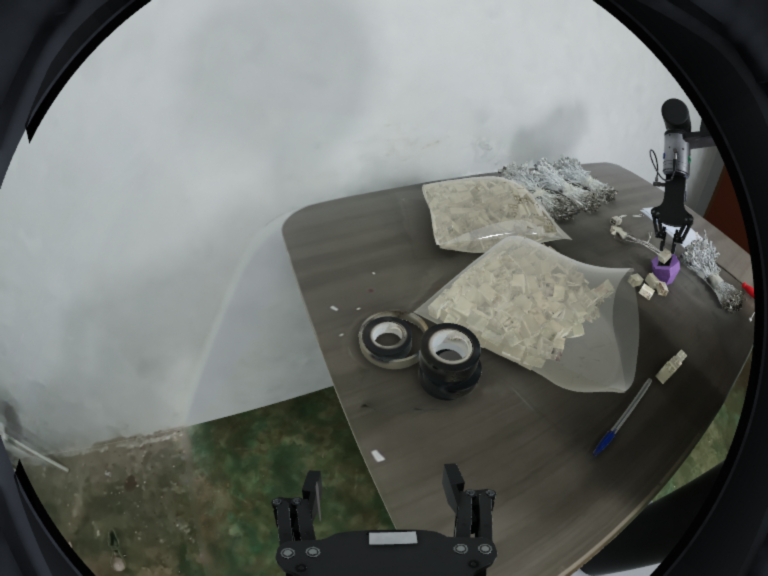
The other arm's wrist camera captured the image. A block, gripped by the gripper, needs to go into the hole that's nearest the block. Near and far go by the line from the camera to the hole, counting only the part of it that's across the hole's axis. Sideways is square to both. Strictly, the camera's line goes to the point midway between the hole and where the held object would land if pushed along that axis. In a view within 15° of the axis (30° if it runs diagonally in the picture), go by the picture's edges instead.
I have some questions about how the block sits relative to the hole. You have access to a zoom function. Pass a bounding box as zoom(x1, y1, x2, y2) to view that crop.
zoom(600, 190, 700, 290)
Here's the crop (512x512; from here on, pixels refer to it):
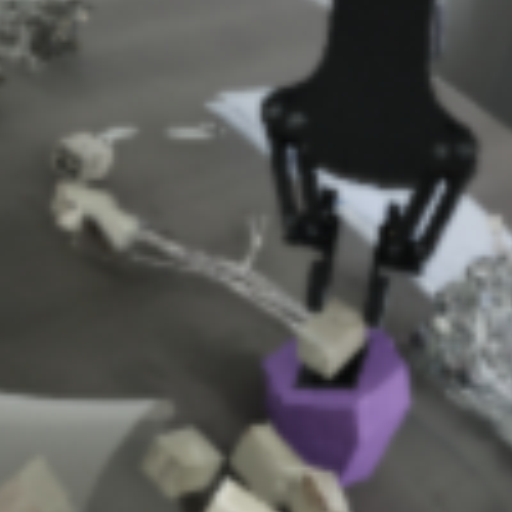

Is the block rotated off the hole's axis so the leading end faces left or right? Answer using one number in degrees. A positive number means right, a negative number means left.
-6.9

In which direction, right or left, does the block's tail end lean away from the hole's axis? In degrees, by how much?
Right, 6.9°

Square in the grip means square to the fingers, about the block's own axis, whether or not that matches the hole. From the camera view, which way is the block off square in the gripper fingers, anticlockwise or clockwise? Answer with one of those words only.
clockwise

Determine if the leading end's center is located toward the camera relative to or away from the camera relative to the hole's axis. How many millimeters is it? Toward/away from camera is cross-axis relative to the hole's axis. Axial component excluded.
Hard to tell from this view: probably between 10.0 mm toward and 5.0 mm away. I'd look again from closer, or from another side.

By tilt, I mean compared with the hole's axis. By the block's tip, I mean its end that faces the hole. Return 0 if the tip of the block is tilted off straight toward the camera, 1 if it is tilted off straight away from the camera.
1

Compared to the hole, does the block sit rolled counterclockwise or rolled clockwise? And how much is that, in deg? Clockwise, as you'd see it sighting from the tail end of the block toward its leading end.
Hard to tell from this view: probably between 53.0° clockwise and 19.0° clockwise. I'd look again from closer, or from another side.
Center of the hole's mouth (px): [332, 363]
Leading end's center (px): [331, 350]
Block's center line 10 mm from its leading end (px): [331, 331]
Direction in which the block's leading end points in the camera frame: [0.55, 0.63, 0.55]
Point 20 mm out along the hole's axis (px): [325, 318]
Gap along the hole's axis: 5.6 mm
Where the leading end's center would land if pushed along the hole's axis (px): [333, 362]
